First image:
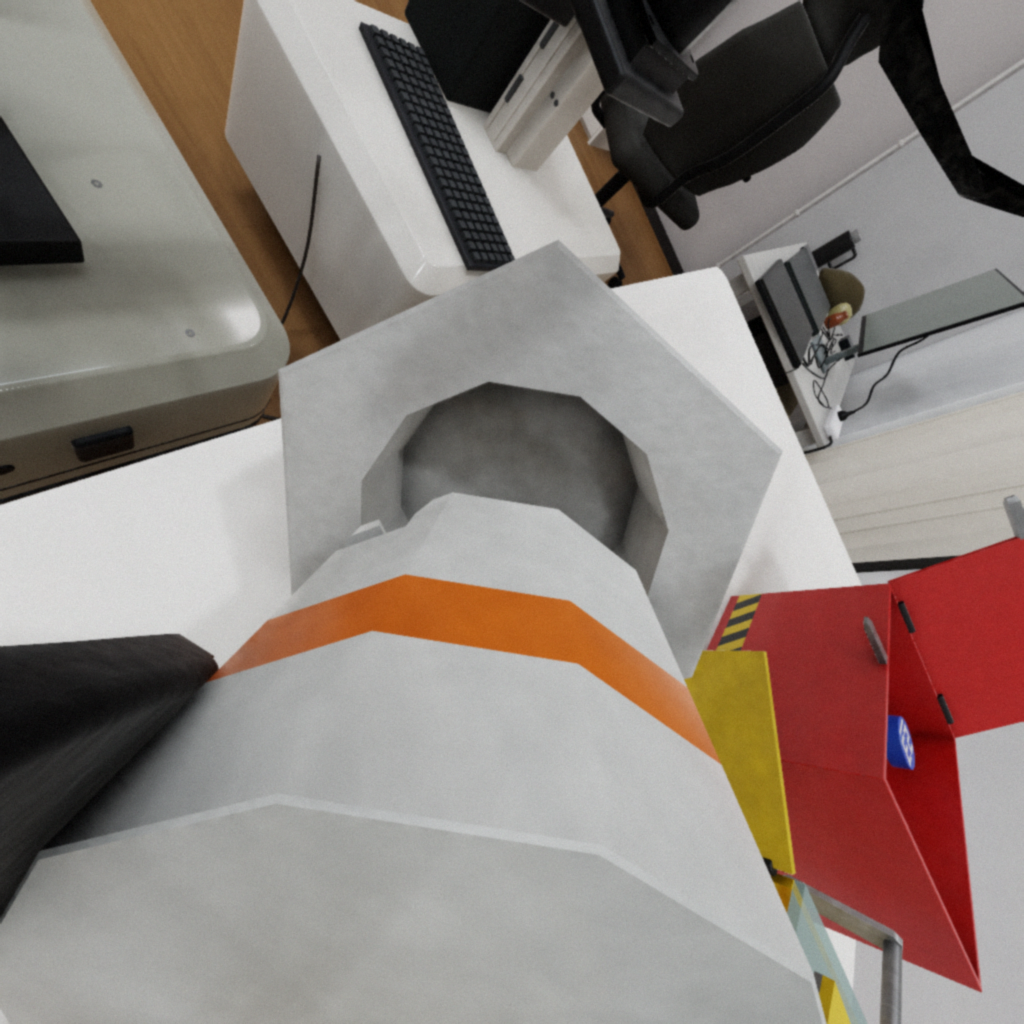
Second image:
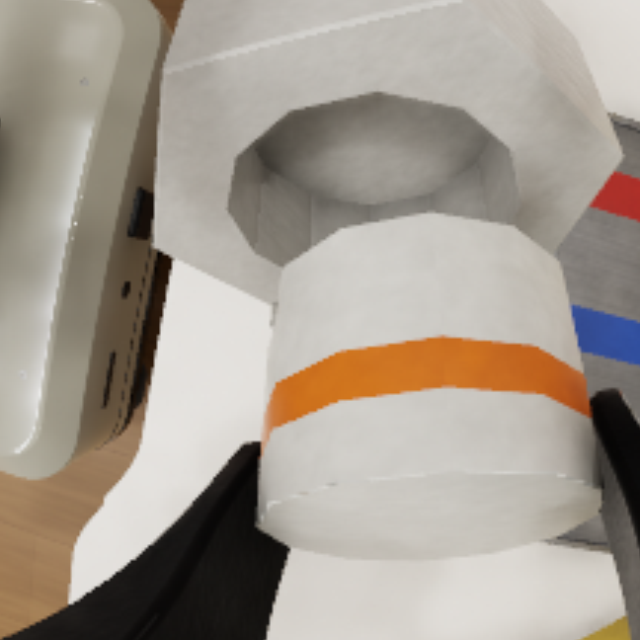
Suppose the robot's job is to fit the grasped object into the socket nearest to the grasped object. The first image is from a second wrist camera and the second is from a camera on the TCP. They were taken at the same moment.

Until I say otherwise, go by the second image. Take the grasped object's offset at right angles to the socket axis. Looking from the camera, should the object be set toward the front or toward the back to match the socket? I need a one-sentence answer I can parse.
It should be set toward the front.
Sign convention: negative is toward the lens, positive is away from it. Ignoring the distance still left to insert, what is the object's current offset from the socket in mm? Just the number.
12
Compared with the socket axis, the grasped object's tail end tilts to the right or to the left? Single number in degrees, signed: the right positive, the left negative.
0
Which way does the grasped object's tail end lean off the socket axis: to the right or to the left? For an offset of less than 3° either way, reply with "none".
none
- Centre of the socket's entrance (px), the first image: (508, 542)
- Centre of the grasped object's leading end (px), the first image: (481, 657)
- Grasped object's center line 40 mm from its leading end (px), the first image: (429, 944)
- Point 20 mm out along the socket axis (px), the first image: (501, 594)
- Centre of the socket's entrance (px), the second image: (375, 207)
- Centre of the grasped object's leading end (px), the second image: (419, 308)
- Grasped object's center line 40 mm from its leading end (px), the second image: (430, 485)
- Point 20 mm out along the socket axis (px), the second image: (378, 282)
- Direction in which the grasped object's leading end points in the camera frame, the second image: [0.00, -0.75, 0.67]
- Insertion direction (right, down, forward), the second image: [-0.01, -0.75, 0.66]
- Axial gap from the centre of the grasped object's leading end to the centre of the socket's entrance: 19 mm
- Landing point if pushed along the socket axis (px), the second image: (413, 238)
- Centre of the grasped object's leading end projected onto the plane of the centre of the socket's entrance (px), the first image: (492, 598)
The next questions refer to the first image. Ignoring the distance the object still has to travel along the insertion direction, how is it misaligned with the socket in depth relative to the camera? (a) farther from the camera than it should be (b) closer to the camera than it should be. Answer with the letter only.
a
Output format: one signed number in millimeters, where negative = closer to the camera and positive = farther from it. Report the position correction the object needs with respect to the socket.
-15
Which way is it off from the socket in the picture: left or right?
Left
